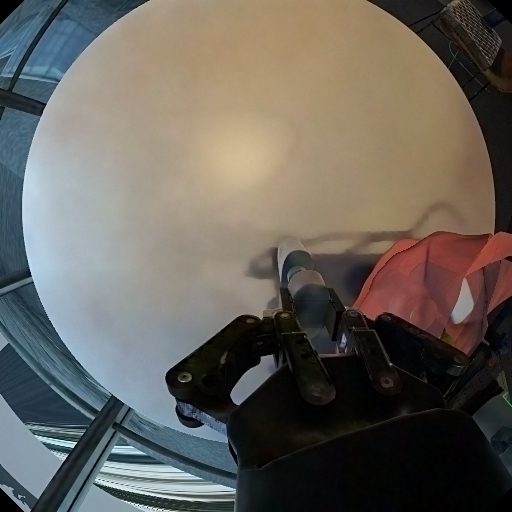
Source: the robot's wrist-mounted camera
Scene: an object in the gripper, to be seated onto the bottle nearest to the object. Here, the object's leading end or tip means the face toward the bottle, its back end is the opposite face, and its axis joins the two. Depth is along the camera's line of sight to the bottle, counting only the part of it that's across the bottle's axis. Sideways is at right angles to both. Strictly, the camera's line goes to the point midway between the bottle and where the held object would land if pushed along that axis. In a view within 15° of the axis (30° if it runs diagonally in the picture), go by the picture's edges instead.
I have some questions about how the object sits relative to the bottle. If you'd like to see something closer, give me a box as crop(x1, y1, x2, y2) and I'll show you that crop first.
crop(240, 260, 340, 360)
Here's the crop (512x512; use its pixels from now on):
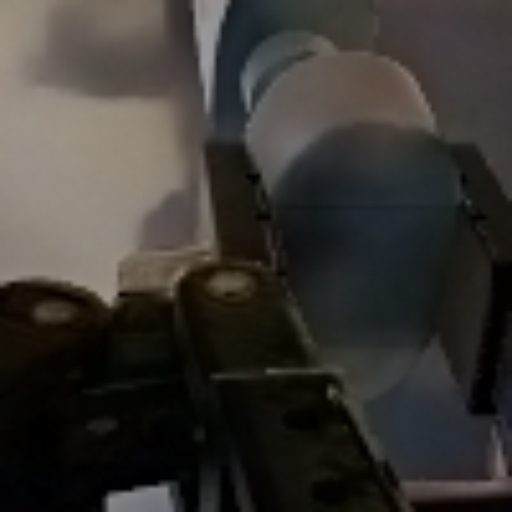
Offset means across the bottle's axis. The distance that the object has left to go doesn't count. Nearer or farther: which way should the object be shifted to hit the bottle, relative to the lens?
Nearer
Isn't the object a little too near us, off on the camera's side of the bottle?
No
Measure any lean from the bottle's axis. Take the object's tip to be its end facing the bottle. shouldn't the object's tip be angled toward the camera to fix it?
no
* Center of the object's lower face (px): (330, 195)
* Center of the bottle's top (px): (304, 107)
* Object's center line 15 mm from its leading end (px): (347, 253)
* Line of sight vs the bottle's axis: 19.7°
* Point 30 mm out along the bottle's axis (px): (329, 178)
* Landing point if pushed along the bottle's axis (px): (312, 141)
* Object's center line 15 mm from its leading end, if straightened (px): (344, 239)
